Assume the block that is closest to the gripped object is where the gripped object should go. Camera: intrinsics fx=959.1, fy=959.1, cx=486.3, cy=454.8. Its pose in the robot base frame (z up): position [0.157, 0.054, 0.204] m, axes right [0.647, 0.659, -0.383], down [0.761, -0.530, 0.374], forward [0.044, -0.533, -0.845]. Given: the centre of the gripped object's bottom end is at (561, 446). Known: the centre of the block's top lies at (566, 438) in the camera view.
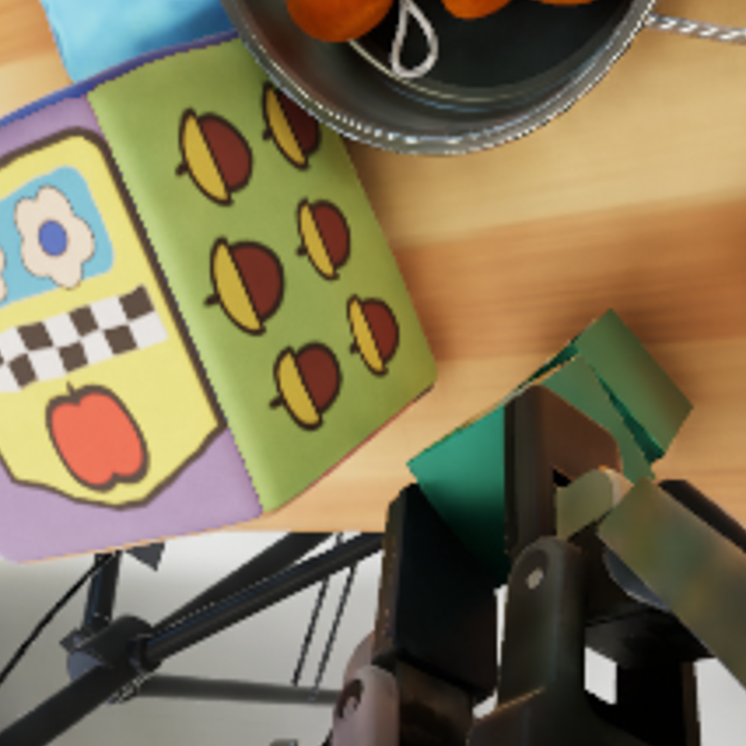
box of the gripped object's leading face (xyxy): [470, 351, 658, 534]
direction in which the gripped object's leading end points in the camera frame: [0.41, -0.32, 0.86]
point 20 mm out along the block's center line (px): (533, 477)
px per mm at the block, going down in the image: 4.5
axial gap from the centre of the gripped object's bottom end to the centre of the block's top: 0.32 cm
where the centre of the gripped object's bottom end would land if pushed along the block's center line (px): (566, 441)
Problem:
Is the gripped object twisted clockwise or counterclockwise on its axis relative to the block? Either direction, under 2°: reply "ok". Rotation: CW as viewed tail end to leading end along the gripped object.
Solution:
clockwise
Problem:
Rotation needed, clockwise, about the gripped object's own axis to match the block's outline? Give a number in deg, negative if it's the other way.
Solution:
-8.5
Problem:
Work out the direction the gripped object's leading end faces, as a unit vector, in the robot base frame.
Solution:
[0.06, -0.02, -1.00]
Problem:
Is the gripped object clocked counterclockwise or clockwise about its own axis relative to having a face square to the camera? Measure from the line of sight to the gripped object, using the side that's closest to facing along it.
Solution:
clockwise
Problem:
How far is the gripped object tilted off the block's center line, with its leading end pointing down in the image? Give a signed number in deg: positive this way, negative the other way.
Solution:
3.4
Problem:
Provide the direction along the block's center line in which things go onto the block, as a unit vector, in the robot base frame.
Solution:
[0.00, 0.00, -1.00]
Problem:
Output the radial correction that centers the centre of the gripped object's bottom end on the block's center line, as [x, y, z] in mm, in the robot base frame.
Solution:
[-0.3, 0.4, 0.0]
